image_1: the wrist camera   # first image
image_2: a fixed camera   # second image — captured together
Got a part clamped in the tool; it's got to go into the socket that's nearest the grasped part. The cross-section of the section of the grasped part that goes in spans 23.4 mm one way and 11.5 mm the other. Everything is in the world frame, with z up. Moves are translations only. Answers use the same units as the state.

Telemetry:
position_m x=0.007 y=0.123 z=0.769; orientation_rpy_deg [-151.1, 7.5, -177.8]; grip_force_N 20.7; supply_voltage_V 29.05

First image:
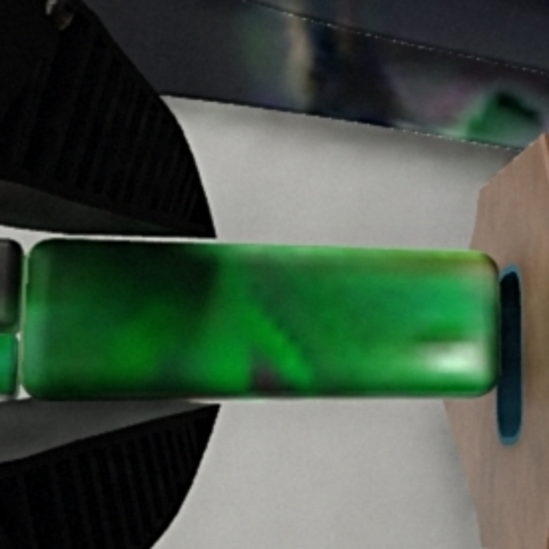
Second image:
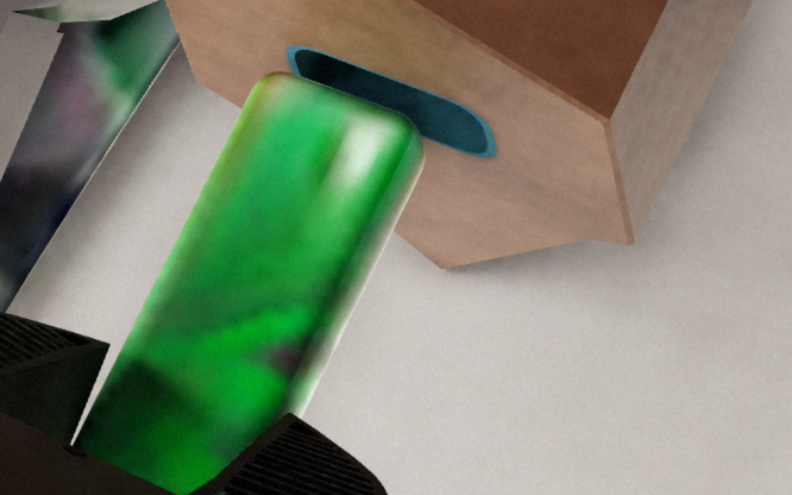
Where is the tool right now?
x=0.007 y=0.123 z=0.769
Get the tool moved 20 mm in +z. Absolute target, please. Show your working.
Now at x=0.007 y=0.123 z=0.769
Move by x=0.000 y=0.000 z=0.020
x: 0.007 + 0.000 = 0.007
y: 0.123 + 0.000 = 0.123
z: 0.769 + 0.020 = 0.789
So: x=0.007 y=0.123 z=0.789
